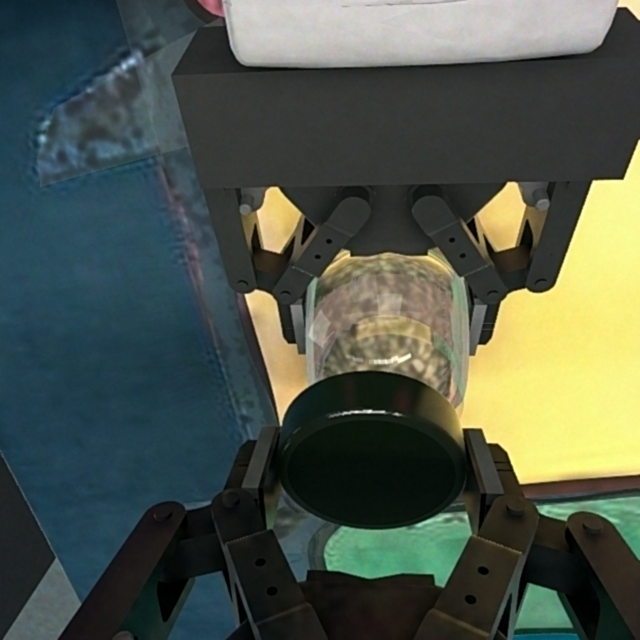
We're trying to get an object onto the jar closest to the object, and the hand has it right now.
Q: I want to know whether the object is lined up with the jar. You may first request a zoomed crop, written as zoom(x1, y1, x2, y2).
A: zoom(190, 250, 500, 560)
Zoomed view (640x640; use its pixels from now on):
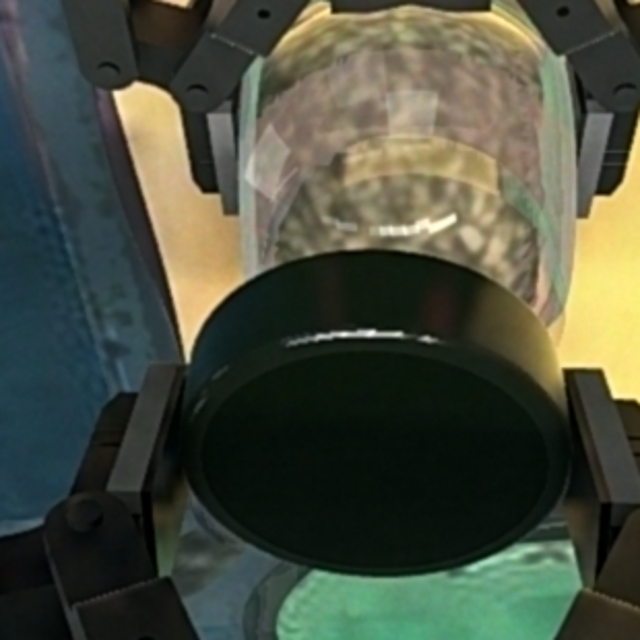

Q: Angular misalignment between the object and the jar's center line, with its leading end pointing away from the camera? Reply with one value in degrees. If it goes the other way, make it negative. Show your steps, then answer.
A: If it were straight, the object would be seen about 36° from end-on
It's seen about 49° from end-on
Its back end leans 49 - 36 = 13° away from the camera, so its leading end points towards the camera
Answer: -13
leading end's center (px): (372, 383)
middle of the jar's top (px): (407, 282)
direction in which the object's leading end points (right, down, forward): [0.08, -0.60, 0.80]
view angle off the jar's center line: 31°
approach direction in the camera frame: [0.09, -0.41, 0.91]
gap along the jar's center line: 33.6 mm
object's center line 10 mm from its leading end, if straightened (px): (372, 419)
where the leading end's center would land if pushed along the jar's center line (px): (373, 284)
